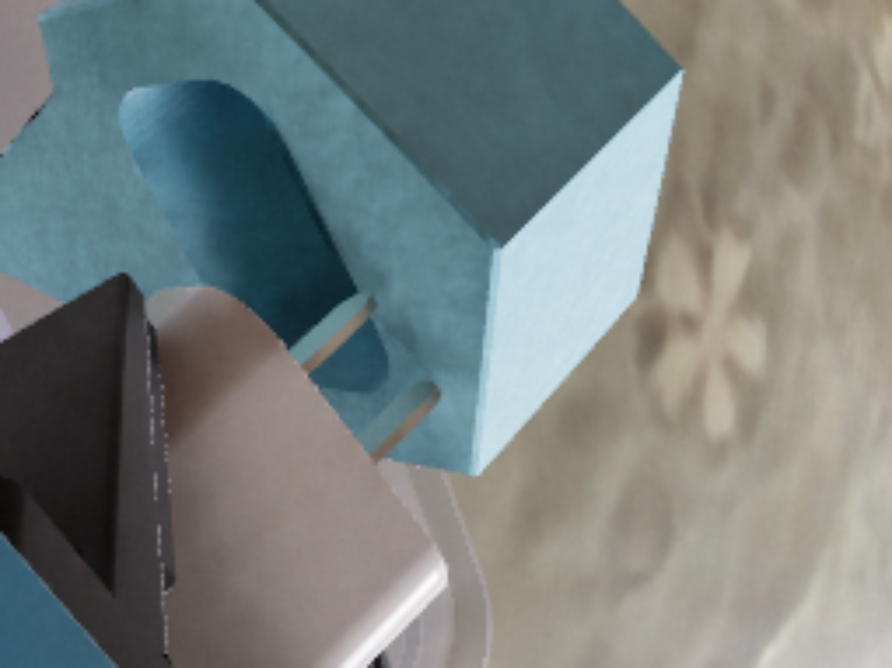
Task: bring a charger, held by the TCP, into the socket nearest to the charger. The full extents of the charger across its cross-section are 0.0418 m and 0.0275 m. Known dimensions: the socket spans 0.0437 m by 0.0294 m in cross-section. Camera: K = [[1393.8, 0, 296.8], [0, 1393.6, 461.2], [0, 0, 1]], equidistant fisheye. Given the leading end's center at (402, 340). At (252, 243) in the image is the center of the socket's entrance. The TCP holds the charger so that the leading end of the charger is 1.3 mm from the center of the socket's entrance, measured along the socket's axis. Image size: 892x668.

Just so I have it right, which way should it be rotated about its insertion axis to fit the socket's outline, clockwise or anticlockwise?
Clockwise
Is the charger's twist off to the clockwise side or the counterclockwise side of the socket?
counterclockwise
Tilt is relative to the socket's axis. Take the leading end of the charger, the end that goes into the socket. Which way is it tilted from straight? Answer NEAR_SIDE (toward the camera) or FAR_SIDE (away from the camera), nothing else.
NEAR_SIDE
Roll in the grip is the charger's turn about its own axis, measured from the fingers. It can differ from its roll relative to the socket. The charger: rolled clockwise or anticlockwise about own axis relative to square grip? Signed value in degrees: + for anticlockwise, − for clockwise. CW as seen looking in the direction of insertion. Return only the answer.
12
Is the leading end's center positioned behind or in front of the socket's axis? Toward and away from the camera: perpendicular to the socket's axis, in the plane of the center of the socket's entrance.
in front
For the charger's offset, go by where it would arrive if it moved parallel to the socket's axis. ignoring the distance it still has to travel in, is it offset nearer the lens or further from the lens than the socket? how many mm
nearer the lens, 11.7 mm
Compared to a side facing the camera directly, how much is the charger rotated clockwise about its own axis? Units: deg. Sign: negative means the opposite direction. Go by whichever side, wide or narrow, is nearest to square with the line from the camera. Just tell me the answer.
21
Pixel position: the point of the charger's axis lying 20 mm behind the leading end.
(275, 462)
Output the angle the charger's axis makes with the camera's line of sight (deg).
68
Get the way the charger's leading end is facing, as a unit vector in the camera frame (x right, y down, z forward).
[0.70, -0.67, 0.26]
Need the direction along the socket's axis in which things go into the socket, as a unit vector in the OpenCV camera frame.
[0.64, -0.64, 0.44]
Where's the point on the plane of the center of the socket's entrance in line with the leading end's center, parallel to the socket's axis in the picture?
(409, 333)
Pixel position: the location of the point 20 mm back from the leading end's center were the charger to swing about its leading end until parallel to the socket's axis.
(286, 455)
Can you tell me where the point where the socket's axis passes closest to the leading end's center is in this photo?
(244, 249)
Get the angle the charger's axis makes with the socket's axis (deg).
11
